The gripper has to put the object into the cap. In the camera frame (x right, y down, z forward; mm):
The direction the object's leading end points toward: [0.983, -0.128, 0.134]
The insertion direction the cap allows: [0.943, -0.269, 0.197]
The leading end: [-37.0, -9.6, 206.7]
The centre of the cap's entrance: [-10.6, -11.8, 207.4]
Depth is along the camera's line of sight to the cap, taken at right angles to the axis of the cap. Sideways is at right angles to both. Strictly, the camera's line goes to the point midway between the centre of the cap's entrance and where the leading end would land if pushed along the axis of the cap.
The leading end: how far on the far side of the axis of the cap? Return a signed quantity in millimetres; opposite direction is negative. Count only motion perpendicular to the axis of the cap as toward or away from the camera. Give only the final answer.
4.9
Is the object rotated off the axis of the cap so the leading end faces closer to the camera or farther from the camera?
closer
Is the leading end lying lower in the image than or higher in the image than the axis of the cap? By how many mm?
higher, 4.8 mm
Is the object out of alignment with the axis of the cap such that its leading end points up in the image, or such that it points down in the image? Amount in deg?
down, 8°
